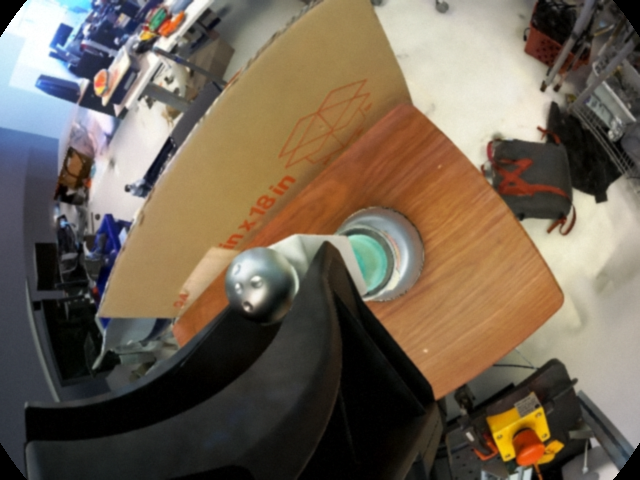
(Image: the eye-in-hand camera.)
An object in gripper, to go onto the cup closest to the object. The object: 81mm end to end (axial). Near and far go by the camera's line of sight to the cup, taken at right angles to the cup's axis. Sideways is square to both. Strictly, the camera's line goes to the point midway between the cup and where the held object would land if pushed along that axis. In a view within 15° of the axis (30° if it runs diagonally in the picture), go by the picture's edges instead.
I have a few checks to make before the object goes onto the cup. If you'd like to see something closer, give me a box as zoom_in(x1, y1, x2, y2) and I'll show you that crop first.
zoom_in(180, 180, 370, 370)
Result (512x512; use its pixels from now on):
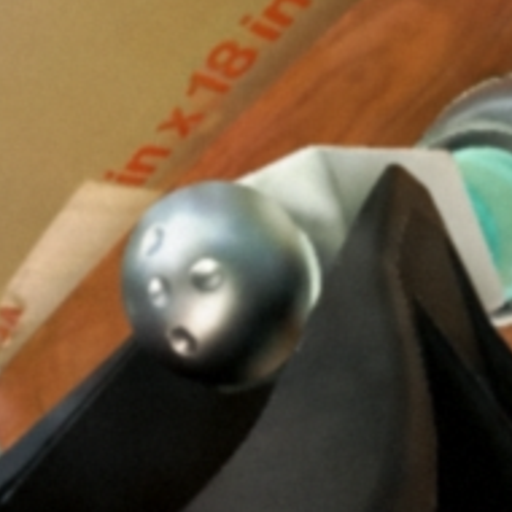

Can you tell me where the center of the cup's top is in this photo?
[411, 251]

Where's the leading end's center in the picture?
[407, 253]

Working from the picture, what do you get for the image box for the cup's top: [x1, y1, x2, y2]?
[333, 165, 495, 335]

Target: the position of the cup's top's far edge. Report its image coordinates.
[338, 276]

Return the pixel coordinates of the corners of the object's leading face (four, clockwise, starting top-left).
[314, 207], [451, 147], [509, 304], [364, 352]

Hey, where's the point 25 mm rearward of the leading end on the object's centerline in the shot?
[359, 261]

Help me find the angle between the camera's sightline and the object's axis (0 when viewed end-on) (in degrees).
21

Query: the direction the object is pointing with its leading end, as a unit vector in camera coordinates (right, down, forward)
[0.39, 0.06, 0.92]

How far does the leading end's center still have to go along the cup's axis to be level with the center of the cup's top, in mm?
3.0 mm

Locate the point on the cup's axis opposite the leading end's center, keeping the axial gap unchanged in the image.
[407, 252]

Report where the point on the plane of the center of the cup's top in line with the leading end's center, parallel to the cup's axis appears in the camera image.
[411, 252]

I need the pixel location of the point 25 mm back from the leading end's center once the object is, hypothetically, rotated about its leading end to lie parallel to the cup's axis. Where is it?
[362, 269]

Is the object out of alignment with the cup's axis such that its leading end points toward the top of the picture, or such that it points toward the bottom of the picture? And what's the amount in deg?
4 deg down

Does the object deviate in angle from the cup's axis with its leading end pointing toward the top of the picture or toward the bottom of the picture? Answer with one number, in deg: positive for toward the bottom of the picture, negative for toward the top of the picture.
+4

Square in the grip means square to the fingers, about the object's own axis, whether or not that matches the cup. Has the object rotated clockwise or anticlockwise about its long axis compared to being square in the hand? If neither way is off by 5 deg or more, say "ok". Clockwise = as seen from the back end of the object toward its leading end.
ok
